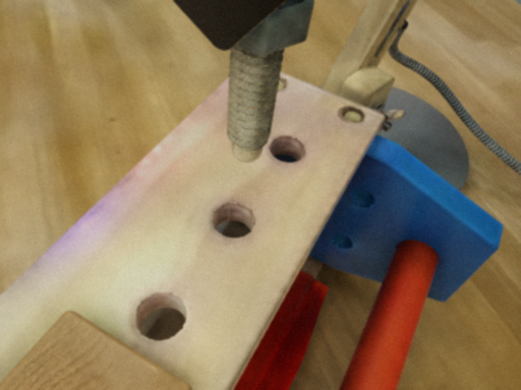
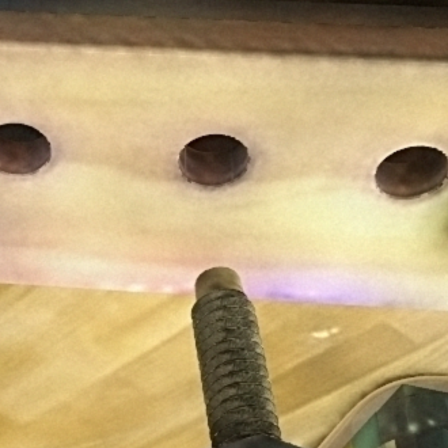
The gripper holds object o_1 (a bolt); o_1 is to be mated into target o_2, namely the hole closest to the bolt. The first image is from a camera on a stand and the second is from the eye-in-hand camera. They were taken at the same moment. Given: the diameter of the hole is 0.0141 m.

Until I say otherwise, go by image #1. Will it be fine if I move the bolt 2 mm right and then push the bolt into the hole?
Not yet. That move goes the wrong way. Tilt the bolt's tail end 6 deg away from the camera, pivoting on its leading end. Shift the bolt 2 mm left. Then slide it straight in.
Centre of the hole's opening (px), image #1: [234, 219]
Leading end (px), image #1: [246, 151]
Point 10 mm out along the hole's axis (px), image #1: [235, 201]
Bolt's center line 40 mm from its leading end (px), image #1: [259, 29]
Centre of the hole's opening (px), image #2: [213, 161]
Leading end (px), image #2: [216, 280]
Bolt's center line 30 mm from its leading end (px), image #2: [240, 410]
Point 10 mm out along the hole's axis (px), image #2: [214, 196]
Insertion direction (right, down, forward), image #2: [0.10, -0.80, 0.59]
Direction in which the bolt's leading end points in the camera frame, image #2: [0.01, -0.78, 0.63]
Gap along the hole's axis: 34 mm
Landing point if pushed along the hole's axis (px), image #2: [212, 154]
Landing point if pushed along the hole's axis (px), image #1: [239, 221]
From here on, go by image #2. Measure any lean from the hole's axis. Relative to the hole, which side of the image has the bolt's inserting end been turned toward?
Left
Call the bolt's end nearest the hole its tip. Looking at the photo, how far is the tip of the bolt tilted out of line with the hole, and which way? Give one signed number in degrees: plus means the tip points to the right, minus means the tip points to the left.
-6°
